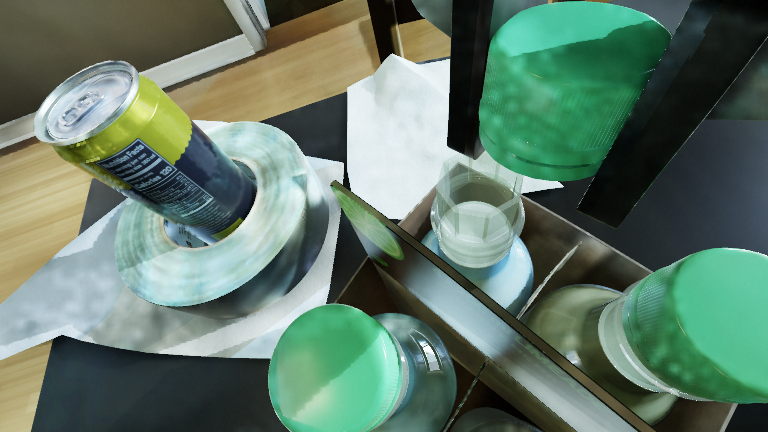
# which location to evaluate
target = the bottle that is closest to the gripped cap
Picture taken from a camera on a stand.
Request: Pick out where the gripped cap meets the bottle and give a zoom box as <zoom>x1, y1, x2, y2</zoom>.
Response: <zoom>330, 0, 680, 350</zoom>
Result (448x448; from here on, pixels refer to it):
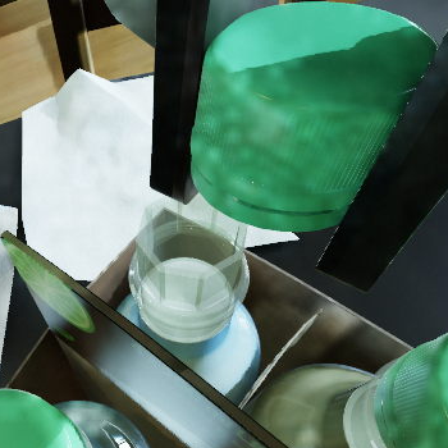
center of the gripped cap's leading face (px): [277, 170]
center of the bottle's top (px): [191, 230]
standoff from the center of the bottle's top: 16.0 mm
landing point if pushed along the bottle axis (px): [257, 229]
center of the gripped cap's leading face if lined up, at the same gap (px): [196, 174]

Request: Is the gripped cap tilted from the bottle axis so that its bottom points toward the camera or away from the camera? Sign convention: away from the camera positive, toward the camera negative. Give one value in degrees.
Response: -10.3

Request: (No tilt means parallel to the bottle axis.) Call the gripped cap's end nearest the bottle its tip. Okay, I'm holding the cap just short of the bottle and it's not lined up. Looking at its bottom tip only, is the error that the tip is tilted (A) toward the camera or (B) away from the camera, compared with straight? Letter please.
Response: A

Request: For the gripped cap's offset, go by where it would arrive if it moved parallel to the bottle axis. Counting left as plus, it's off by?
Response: -11.3 mm

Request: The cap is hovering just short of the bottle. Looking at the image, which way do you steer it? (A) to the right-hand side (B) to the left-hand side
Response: B
